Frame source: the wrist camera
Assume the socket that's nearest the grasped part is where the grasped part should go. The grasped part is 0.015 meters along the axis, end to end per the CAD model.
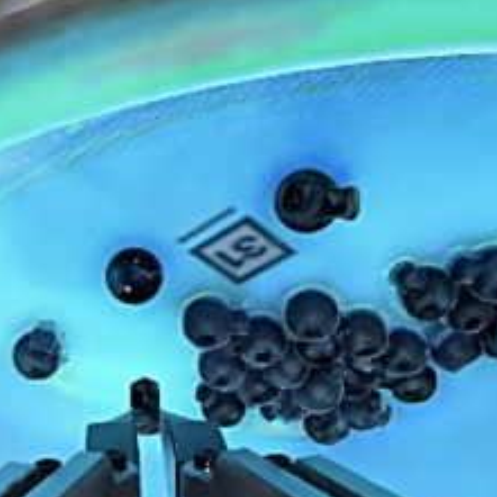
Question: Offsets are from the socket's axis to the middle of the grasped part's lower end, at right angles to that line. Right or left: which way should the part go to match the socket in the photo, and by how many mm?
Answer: Left, 2 mm
